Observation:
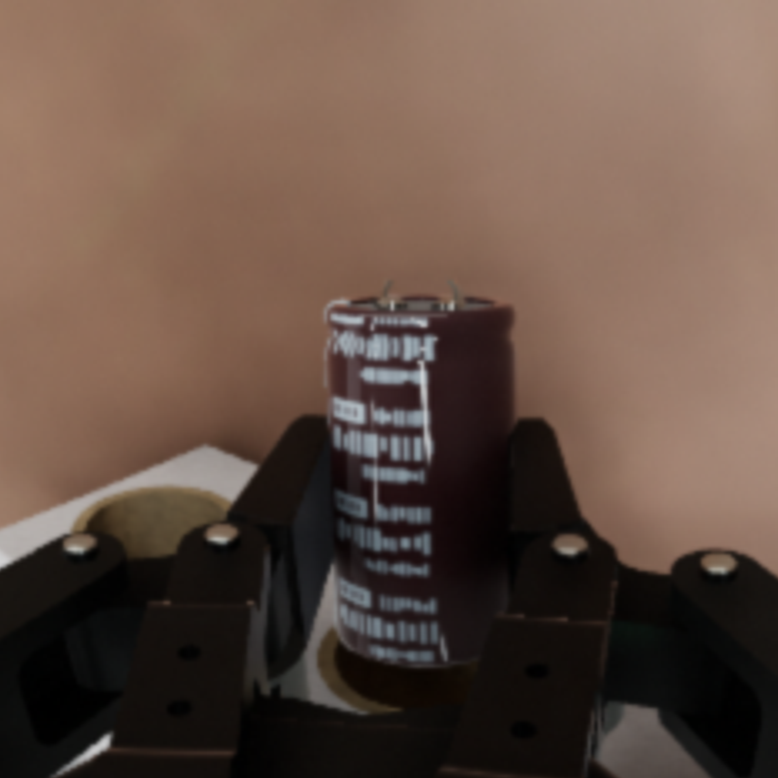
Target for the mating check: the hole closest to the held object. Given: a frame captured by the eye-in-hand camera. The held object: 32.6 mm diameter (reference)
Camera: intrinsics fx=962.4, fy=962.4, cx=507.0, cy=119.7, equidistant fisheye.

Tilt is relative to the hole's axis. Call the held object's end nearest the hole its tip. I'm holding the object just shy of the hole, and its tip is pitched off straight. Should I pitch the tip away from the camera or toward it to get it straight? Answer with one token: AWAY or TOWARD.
AWAY
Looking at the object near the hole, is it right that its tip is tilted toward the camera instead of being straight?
Yes
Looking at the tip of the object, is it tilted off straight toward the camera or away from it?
Toward
